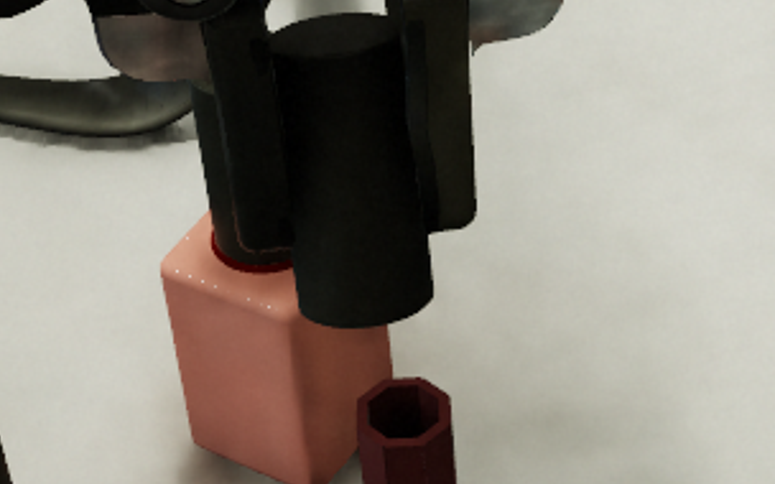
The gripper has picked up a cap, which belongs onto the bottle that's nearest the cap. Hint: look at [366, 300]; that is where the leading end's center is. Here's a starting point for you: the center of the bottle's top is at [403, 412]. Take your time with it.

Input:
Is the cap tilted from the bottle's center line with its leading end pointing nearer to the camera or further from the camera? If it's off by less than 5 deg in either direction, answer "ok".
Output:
Nearer

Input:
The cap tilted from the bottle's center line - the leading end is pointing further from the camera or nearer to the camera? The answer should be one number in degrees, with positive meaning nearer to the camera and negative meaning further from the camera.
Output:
20

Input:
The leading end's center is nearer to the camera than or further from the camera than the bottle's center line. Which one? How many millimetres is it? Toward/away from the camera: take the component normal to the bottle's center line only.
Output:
Further, 3.5 mm

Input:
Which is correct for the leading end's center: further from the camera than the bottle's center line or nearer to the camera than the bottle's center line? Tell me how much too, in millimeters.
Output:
Further, 3.5 mm
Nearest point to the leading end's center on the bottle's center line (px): [393, 317]
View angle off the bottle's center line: 43 deg
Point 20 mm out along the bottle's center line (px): [392, 298]
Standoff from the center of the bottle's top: 16.8 mm
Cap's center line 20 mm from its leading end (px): [348, 149]
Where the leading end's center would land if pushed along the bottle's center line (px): [376, 394]
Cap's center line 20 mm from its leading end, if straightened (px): [352, 178]
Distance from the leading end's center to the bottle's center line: 4.7 mm
